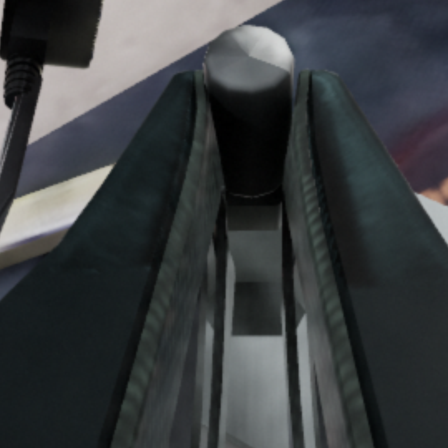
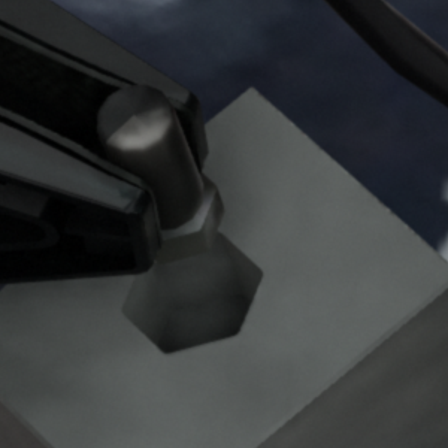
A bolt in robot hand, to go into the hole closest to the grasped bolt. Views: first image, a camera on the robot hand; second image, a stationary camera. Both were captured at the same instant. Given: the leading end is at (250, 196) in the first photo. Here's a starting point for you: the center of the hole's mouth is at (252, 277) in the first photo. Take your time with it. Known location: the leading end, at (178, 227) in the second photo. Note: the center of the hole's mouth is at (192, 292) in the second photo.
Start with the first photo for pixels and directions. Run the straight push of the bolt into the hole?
Yes. It's lined up and straight, so push it straight in.
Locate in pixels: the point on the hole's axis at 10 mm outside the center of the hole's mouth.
(251, 231)
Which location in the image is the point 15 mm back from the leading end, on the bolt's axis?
(250, 113)
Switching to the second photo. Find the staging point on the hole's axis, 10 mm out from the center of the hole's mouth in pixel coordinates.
(175, 247)
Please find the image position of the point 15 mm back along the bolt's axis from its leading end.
(149, 158)
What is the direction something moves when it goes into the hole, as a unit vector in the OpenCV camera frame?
[0.22, 0.54, 0.81]
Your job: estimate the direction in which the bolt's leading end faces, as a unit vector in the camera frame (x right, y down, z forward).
[0.24, 0.52, 0.82]
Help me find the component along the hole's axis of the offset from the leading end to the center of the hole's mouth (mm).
15
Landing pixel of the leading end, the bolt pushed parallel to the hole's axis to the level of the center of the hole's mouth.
(204, 294)
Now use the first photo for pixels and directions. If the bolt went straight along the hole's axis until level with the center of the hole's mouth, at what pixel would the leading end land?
(252, 265)
